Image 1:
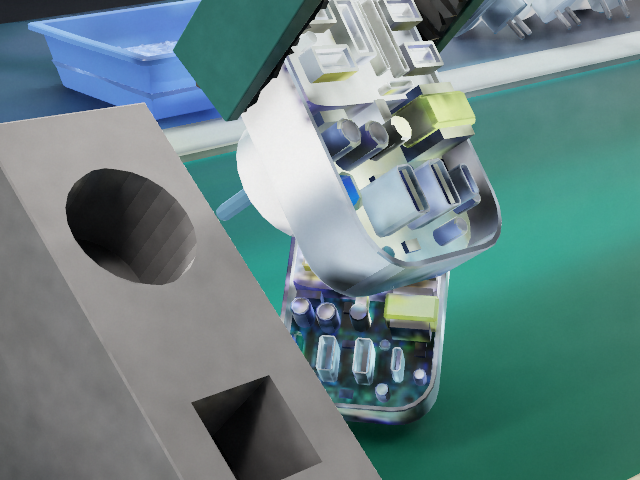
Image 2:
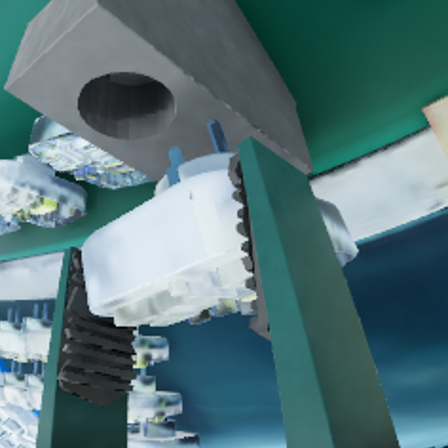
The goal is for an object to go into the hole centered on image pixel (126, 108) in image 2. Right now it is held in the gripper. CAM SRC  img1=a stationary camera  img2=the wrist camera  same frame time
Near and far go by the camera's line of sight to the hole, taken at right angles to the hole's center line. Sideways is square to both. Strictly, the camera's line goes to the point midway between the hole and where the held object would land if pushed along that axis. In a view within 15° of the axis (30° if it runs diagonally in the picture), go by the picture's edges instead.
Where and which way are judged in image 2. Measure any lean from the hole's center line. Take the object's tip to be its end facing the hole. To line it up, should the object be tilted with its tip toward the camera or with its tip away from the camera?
Tilt it 5.5° with its tip away from the camera.

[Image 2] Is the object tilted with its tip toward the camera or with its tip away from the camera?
It's tilted 5.5° with its tip toward the camera.

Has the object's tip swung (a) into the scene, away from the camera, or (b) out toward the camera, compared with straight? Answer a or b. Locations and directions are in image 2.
b

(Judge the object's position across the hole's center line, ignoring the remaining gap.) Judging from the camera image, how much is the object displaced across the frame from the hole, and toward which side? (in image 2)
25 mm toward the right

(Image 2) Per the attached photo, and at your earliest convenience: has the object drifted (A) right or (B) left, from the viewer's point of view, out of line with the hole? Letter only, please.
A

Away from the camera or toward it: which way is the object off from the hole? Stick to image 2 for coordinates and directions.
toward

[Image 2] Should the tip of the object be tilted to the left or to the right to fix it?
The tip should be tilted to the right.

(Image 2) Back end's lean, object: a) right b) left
a
